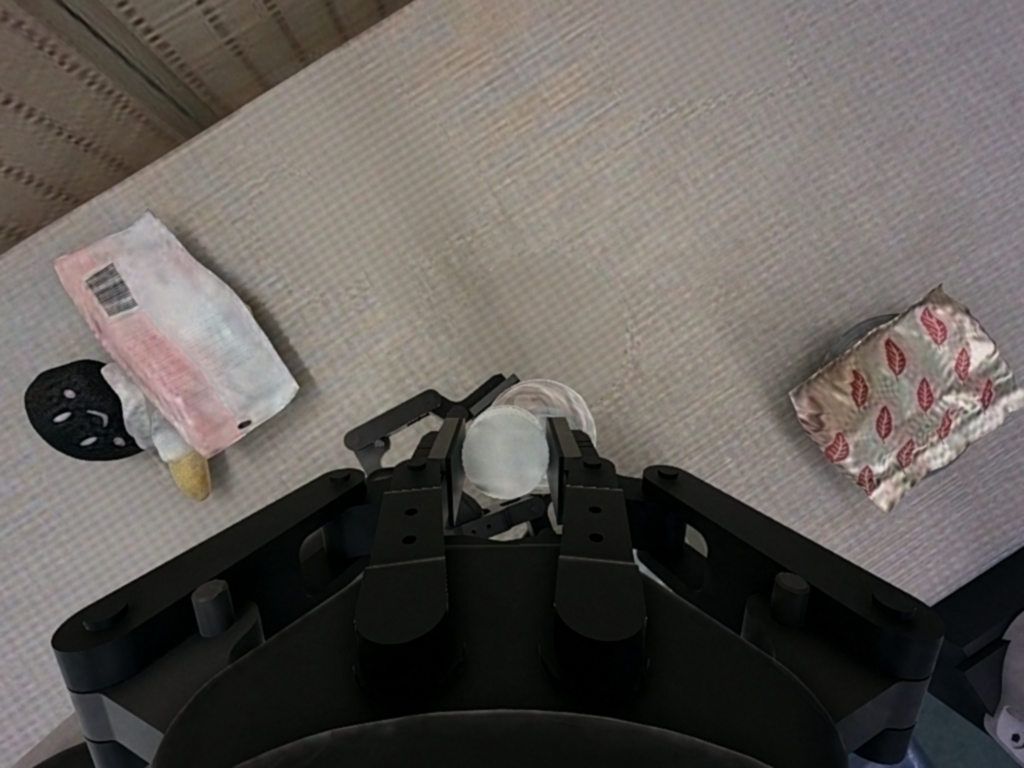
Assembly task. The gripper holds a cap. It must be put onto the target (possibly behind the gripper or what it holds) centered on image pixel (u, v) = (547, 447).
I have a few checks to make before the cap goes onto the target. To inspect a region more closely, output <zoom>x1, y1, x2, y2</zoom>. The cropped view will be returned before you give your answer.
<zoom>400, 370, 630, 600</zoom>
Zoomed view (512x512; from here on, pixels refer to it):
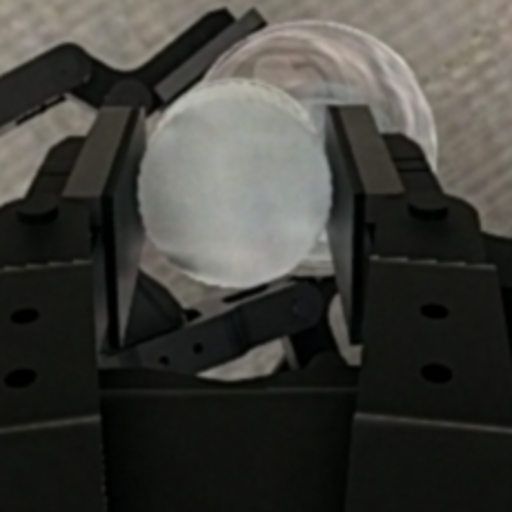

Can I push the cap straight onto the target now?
No. Tilt the cap's rear end 5.7 degrees up in the image, pivoting on its leading end. Shift the cap 16.5 mm right and 2.1 mm down in the image. Then slide it straight on.
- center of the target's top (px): [327, 173]
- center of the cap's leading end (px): [235, 169]
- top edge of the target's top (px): [327, 102]
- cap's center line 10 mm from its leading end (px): [234, 183]
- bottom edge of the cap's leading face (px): [235, 258]
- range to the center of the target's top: 17.3 cm
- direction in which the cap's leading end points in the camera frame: [0.01, -0.09, 1.00]

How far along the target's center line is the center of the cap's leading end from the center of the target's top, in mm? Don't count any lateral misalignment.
Unclear from nearly end-on: roughly 6 to 24 mm. A side view would settle it.
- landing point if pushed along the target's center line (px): [235, 161]
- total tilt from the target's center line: 5.8 degrees
